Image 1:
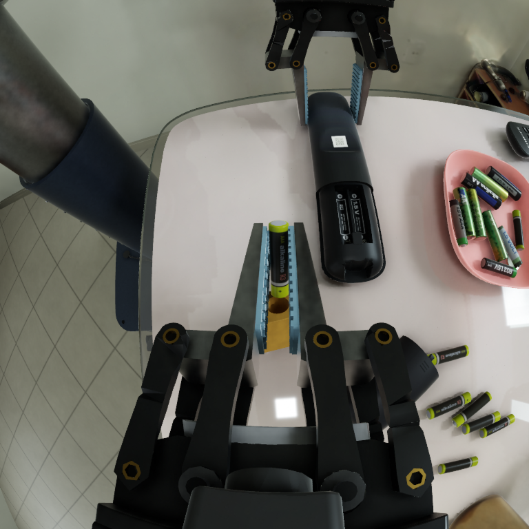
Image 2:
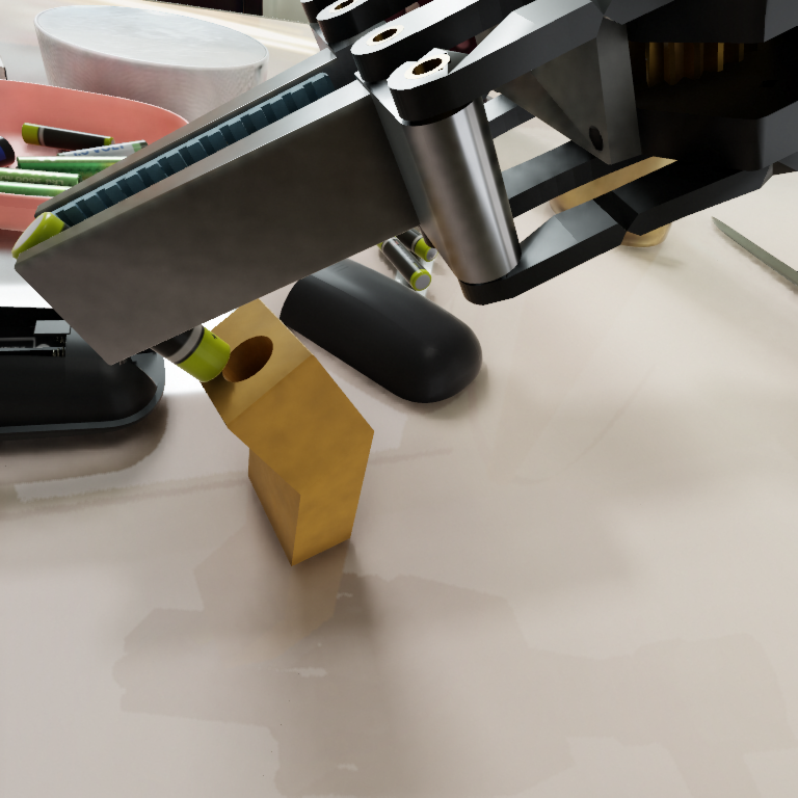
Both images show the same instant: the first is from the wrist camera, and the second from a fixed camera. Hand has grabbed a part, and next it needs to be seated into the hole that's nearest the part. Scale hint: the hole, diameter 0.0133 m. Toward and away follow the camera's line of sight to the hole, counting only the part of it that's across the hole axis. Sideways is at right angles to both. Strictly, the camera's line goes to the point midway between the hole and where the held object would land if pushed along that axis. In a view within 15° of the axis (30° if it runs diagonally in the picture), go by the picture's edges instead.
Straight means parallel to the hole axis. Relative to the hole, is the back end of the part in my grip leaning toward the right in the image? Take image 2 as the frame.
No
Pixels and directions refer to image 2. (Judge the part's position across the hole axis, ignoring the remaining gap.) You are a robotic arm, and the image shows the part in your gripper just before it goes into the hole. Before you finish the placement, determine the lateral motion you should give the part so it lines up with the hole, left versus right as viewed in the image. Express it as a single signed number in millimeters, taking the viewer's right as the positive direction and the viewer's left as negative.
+6 mm
